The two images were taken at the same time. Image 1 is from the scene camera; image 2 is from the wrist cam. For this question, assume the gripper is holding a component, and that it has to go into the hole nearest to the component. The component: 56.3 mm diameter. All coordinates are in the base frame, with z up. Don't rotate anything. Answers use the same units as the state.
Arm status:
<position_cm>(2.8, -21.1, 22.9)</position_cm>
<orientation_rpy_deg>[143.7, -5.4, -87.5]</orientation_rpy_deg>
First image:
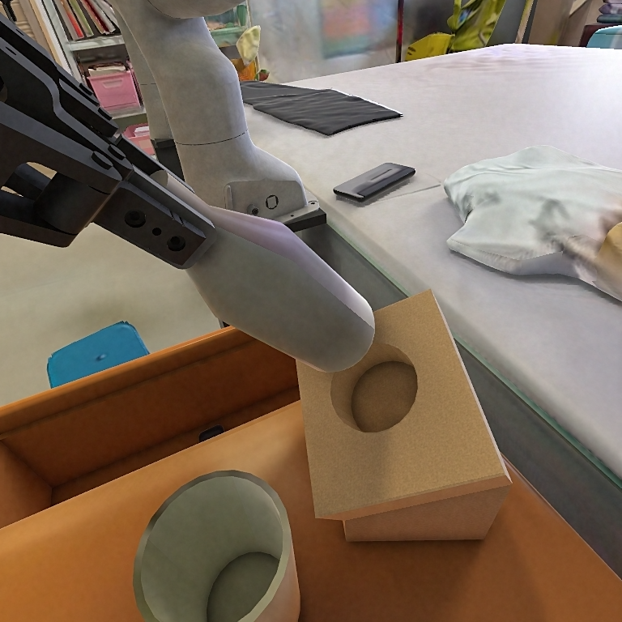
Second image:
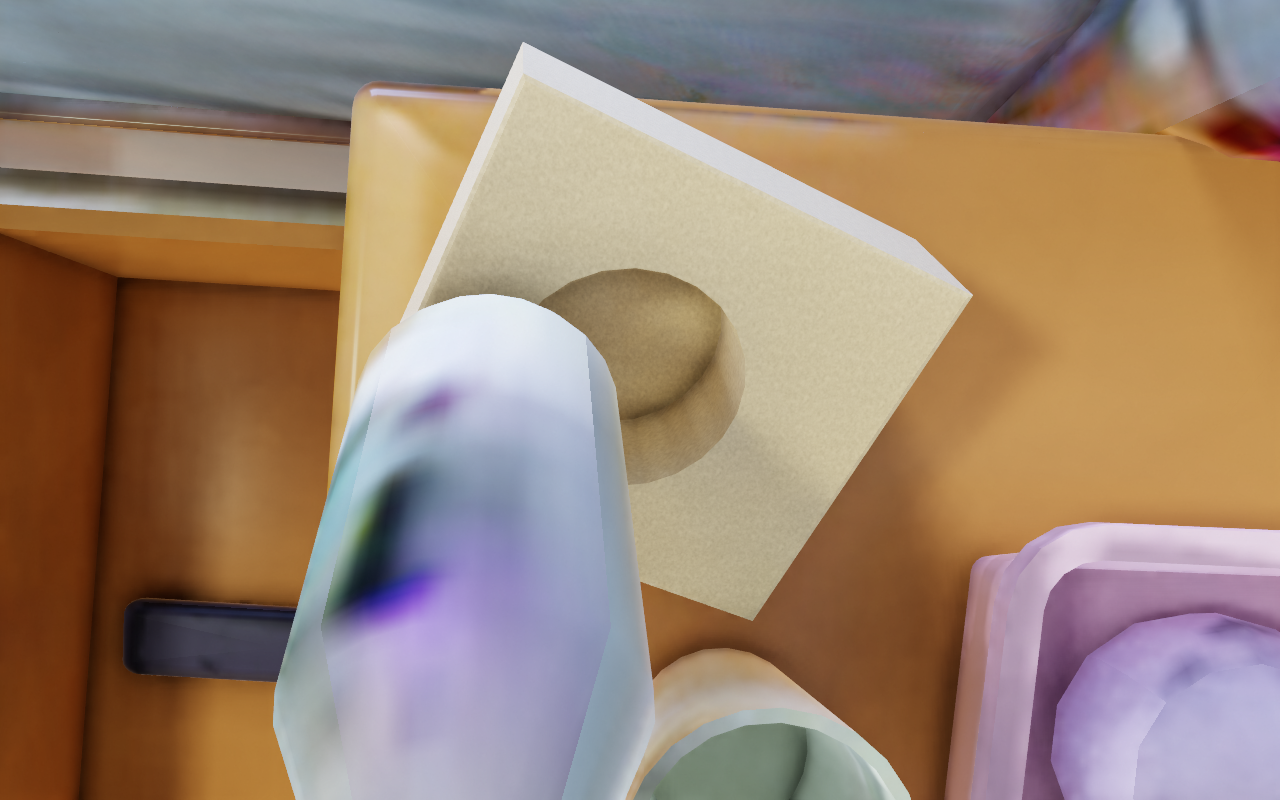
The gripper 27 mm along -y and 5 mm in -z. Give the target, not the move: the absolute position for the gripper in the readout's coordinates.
(2.8, -23.8, 22.4)
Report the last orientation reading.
[143.7, -5.4, -87.5]
